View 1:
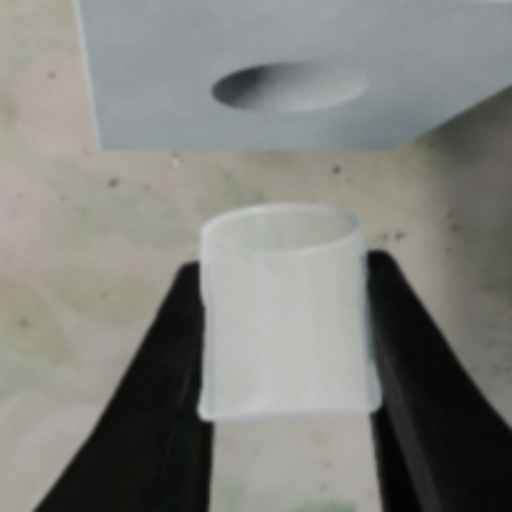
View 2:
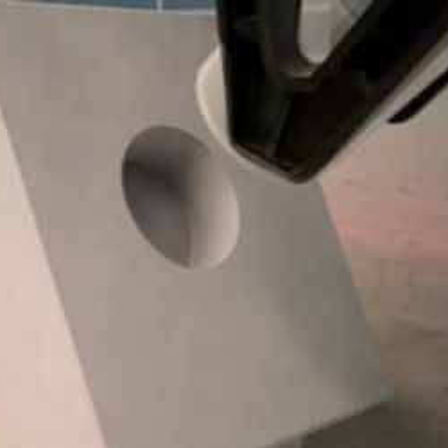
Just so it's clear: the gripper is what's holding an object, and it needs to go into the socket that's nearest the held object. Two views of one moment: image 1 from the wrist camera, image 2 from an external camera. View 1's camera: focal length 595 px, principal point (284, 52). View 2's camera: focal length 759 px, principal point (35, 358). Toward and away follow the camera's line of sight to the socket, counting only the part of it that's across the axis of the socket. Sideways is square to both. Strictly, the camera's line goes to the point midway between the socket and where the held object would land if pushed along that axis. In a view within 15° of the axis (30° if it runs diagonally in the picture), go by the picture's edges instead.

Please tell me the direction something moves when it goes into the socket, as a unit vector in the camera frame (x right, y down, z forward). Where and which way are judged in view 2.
[-0.51, 0.23, 0.83]
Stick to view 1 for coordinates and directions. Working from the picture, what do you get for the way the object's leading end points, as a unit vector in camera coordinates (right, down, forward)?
[-0.05, -0.84, 0.55]
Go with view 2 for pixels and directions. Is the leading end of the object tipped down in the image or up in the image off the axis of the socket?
Down
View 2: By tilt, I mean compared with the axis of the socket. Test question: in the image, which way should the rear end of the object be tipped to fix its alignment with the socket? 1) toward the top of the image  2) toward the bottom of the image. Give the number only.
2
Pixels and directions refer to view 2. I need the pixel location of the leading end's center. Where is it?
(264, 118)
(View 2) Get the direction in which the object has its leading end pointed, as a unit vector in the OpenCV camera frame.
[-0.39, 0.39, 0.83]
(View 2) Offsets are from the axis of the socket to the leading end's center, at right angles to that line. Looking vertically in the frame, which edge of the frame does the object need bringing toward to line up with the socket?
The bottom edge
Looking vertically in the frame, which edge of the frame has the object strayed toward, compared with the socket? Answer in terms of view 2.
The top edge
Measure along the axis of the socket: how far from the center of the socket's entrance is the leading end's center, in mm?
24.3 mm
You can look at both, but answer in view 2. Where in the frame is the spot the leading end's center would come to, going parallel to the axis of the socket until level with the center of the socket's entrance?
(164, 183)
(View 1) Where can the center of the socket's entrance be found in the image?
(290, 90)
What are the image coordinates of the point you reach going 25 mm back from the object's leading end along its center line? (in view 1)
(290, 412)
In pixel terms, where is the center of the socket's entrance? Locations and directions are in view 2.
(183, 196)
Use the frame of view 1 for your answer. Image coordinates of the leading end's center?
(282, 229)
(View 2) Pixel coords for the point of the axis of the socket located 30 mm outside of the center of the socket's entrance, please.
(313, 117)
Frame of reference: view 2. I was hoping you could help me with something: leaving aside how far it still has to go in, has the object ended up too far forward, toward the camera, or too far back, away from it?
forward
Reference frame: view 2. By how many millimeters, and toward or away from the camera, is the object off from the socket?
2.6 mm toward the camera.
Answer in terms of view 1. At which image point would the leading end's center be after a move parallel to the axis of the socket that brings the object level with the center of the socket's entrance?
(274, 84)
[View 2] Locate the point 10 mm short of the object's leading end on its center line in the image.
(308, 74)
